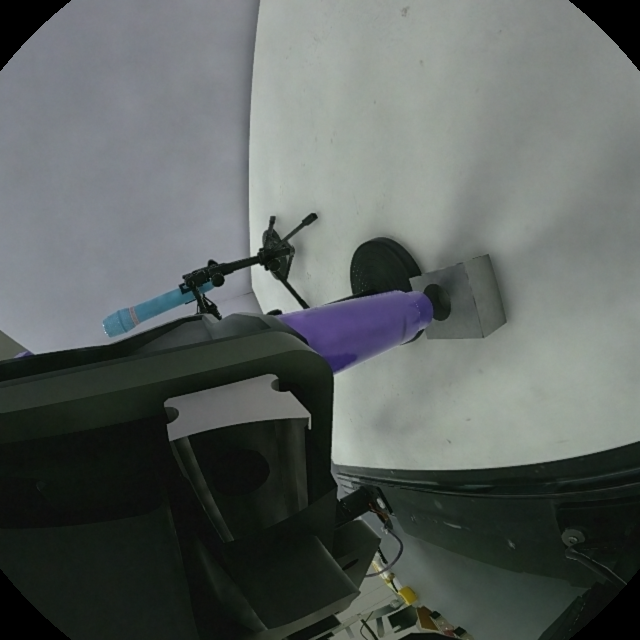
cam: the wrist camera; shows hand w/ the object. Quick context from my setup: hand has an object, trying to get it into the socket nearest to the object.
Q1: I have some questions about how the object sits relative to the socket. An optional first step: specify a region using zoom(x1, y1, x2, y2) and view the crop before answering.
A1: zoom(300, 240, 480, 420)
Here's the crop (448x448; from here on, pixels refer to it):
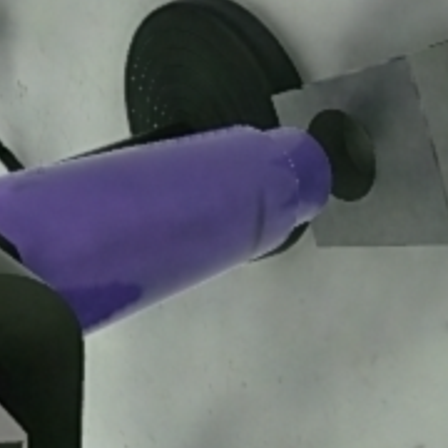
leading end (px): (292, 174)
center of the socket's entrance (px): (339, 155)
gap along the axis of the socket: 19 mm
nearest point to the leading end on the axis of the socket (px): (292, 176)
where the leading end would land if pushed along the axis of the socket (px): (340, 153)
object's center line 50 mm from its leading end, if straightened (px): (134, 241)
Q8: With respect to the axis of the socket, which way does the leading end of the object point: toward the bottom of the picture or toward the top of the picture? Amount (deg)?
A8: down, 2°
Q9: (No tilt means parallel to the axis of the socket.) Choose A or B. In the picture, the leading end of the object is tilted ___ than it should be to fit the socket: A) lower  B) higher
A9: A
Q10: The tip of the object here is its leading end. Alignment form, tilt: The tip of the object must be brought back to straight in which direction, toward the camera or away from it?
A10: The tip must be brought back 16° toward the camera.
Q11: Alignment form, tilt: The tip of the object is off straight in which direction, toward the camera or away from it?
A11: The tip is off straight by 16° away from the camera.
